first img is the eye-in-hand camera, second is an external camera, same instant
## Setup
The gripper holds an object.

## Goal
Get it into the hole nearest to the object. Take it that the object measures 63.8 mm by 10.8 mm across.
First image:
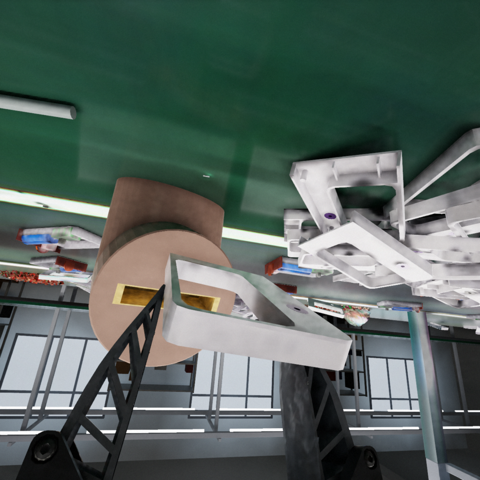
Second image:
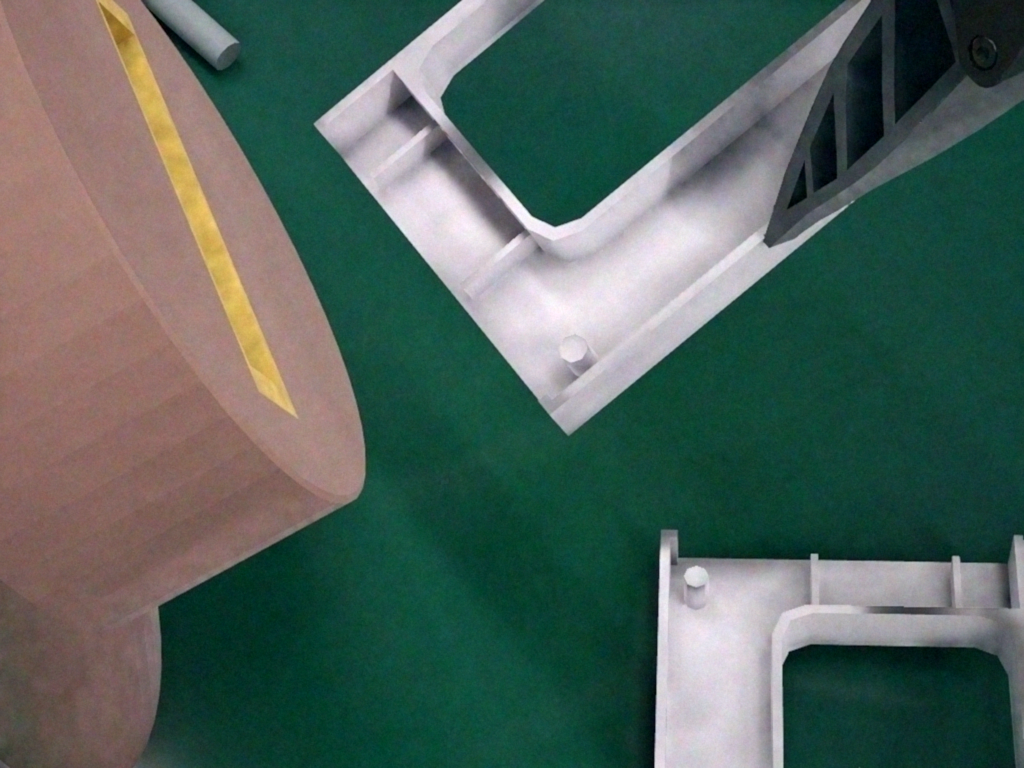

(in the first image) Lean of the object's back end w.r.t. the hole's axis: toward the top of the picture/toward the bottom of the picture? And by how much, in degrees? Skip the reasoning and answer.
Up, 6 degrees
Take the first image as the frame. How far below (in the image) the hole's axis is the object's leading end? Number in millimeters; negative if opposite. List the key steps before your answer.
Leading end at (216, 272), hole at (171, 300)
Gap along the axis ≈ 22.9 mm
Pushed straight in, it lands at (204, 263)
Its miss has a component of 31.2 px toward the top of the picture
Scale that way ≈ 1.32 px/mm
Offset = 31.2 / 1.32 = 23.6 mm
So: -23.6
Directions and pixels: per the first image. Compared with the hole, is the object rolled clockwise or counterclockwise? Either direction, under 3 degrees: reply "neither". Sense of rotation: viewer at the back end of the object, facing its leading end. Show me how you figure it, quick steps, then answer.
Across its leading end, its midline runs from (214, 280) to (218, 264)
Matched to the hole, that would run from (214, 280) to (218, 264)
So it's rolled about 0°
So: neither
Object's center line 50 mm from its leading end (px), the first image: (234, 296)
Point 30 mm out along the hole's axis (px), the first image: (182, 319)
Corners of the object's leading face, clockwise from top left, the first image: (170, 252), (262, 276), (258, 291), (165, 269)
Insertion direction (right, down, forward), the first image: [-0.45, -0.19, 0.87]
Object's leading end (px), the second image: (437, 276)
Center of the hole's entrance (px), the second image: (189, 190)
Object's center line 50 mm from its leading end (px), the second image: (690, 67)
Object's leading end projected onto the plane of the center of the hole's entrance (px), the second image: (309, 347)
